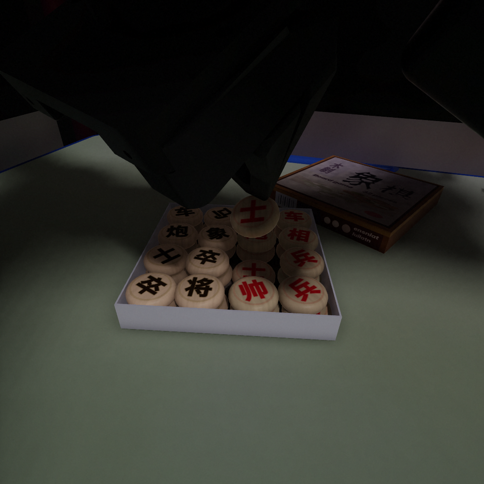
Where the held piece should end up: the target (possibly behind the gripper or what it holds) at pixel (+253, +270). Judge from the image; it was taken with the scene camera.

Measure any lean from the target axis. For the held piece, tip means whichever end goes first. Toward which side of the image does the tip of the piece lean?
Right
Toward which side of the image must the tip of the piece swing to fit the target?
Left
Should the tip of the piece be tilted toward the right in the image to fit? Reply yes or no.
no
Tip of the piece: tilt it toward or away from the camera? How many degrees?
Toward, 22°
